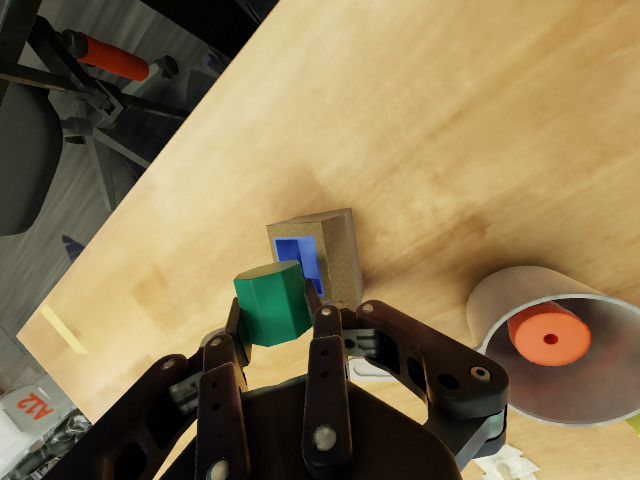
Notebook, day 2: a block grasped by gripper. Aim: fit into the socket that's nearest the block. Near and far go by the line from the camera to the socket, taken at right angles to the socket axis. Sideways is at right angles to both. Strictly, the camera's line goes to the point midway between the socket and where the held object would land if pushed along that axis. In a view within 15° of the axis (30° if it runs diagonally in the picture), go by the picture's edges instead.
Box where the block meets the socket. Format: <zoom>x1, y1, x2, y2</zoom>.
<zoom>240, 200, 400, 360</zoom>
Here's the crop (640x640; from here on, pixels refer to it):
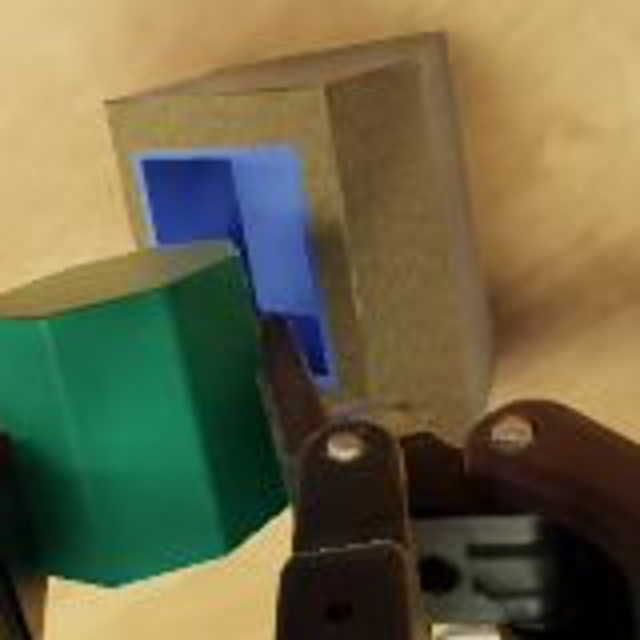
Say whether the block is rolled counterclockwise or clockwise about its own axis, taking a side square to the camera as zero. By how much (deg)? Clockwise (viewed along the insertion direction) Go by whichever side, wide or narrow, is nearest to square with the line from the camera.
20.5° clockwise
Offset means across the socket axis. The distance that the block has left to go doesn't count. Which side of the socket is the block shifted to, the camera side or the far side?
The camera side, 8.2 mm.
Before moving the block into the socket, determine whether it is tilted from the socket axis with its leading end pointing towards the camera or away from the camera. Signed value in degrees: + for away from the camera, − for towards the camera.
5.8
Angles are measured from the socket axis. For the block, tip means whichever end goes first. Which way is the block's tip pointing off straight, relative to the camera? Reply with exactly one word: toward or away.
away
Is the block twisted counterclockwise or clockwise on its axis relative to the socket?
Counterclockwise
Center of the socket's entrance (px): [229, 262]
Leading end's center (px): [222, 351]
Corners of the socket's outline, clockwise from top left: [139, 158], [289, 156], [328, 377], [179, 349]
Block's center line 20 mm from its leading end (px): [133, 400]
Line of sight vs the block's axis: 47.2°
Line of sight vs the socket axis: 50.6°
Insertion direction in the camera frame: [0.65, -0.24, 0.72]
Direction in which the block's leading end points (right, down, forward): [0.58, -0.21, 0.79]
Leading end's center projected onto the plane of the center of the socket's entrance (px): [288, 316]
